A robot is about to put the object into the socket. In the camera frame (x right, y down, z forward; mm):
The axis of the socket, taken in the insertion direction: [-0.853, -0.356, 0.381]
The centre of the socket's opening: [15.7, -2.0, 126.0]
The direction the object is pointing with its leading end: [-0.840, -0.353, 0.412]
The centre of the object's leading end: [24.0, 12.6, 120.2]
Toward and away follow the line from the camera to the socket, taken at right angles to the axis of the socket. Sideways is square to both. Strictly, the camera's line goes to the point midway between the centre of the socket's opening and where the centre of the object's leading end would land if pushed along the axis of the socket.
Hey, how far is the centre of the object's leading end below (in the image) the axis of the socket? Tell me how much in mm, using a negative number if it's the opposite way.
10.3
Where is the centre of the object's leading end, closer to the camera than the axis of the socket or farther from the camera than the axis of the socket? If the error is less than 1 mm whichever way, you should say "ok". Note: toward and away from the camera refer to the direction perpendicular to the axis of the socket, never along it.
ok
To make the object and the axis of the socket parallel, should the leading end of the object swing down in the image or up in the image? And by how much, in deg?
0 degrees
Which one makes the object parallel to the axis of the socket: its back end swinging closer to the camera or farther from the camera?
farther
